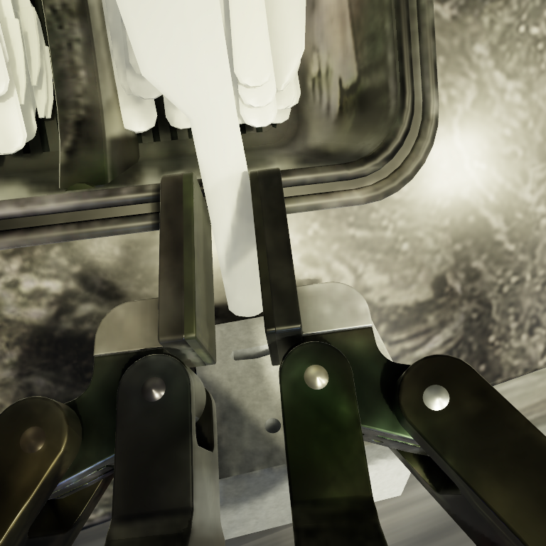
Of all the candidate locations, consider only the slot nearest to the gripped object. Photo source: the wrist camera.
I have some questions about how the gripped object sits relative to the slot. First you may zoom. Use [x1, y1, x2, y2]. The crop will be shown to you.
[120, 190, 360, 430]
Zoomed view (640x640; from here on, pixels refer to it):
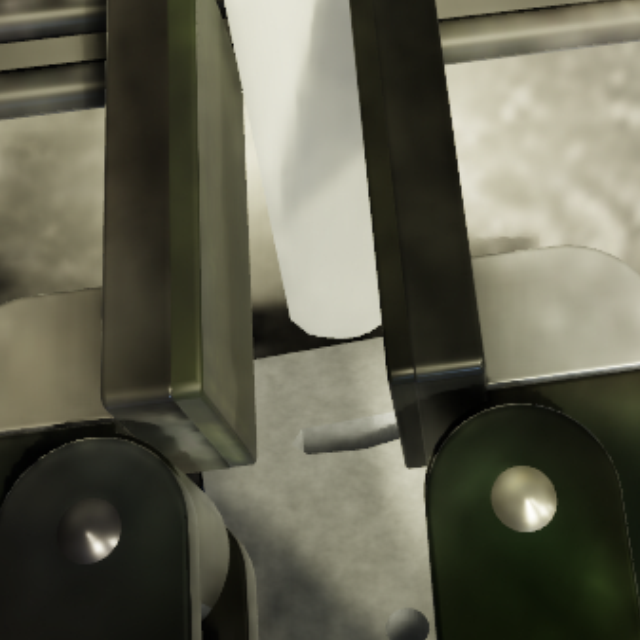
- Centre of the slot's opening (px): (357, 434)
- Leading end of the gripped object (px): (356, 331)
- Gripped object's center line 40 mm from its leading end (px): (295, 82)
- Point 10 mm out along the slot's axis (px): (355, 382)
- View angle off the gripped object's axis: 34.3 deg
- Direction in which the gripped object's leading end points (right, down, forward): [0.10, 0.62, 0.78]
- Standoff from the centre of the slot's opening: 19.0 mm
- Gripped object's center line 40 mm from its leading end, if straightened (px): (342, 38)
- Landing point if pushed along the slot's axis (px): (361, 434)
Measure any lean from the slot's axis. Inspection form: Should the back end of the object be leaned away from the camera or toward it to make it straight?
The back end should be leaned 8.0° away from the camera.
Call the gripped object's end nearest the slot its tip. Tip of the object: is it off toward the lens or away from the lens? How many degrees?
Away from the lens, 8.0°
